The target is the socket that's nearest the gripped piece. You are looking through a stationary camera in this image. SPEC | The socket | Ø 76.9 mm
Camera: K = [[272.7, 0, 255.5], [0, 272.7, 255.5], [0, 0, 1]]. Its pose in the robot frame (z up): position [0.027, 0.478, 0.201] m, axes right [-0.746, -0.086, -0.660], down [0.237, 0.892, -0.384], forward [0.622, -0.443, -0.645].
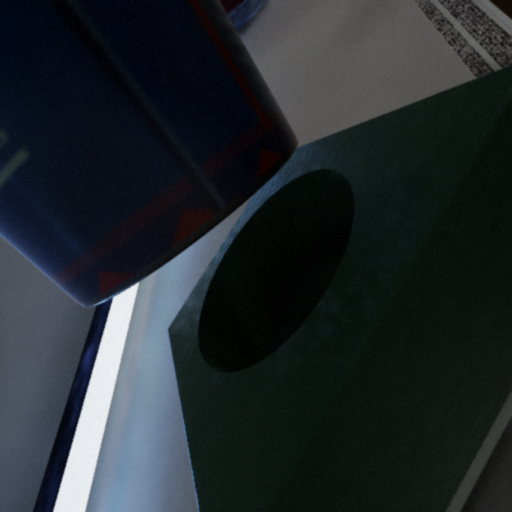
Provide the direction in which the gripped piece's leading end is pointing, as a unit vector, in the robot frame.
[-0.03, 0.47, -0.88]
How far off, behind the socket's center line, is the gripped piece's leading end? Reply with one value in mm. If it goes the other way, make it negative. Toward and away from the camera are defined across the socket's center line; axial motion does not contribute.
-3.9
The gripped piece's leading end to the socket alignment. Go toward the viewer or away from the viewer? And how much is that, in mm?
3.9 mm away
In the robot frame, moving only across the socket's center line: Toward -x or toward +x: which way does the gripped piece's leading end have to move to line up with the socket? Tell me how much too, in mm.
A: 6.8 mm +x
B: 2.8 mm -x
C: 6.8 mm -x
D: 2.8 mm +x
D
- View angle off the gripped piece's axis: 84°
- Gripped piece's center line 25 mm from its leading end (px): (132, 142)
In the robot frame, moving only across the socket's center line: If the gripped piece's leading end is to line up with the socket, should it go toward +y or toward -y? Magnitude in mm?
2.5 mm -y
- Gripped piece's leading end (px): (193, 217)
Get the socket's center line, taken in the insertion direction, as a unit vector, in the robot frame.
[-0.20, 0.21, -0.96]
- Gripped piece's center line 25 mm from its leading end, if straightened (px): (111, 163)
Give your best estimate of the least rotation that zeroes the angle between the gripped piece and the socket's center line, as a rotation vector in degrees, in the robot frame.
[-15, 9, 5]
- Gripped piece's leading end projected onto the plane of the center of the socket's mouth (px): (263, 263)
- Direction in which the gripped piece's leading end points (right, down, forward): [0.56, 0.75, 0.35]
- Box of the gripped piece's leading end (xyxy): [84, 143, 299, 309]
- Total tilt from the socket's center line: 18°
